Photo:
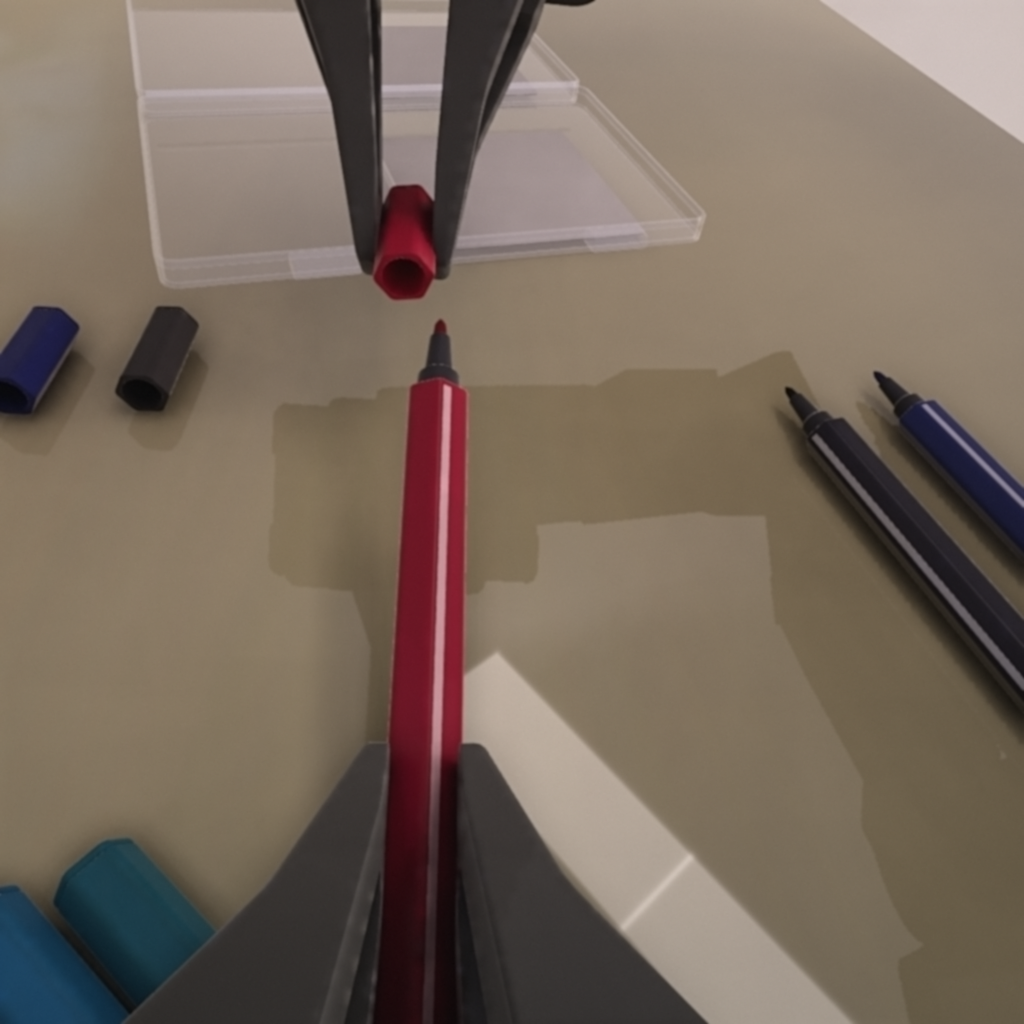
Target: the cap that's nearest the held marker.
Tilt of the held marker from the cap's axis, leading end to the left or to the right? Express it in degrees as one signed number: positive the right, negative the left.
0
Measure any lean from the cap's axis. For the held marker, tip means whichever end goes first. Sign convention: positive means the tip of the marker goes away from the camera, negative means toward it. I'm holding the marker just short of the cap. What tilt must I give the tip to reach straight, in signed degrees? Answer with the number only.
11
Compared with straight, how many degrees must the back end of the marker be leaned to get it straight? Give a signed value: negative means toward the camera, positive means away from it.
-11°
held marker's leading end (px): [440, 319]
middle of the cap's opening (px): [403, 277]
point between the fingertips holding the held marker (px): [423, 779]
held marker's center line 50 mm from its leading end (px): [431, 570]
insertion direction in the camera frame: [-0.04, -0.76, 0.64]
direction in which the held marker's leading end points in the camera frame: [-0.02, -0.87, 0.49]
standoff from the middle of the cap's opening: 12 mm
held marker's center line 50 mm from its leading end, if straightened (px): [435, 535]
